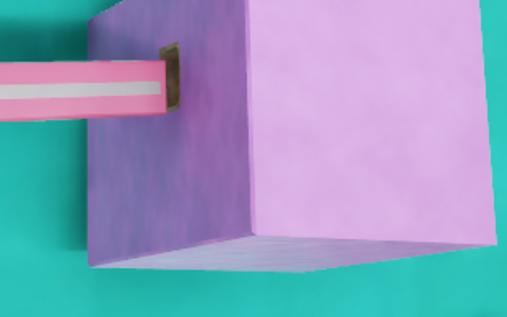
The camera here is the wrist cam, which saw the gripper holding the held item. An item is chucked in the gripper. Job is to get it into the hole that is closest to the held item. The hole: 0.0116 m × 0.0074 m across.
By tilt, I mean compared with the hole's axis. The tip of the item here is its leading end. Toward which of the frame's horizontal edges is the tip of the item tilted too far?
Toward the top edge
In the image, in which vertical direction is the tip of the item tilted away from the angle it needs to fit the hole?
Up
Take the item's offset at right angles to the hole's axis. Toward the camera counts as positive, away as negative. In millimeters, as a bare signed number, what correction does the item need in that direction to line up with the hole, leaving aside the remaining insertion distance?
-5
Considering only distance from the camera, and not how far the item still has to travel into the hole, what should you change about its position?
Move it farther from the camera
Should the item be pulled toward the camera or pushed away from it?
pushed
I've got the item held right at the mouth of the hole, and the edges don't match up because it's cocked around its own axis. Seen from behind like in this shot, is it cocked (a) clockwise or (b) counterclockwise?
a
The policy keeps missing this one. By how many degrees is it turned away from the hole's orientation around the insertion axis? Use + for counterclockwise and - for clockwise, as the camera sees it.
-10°
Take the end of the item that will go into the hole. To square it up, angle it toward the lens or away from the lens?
Toward the lens
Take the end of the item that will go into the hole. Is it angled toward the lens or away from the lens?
Away from the lens
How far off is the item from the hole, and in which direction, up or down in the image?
2 mm down
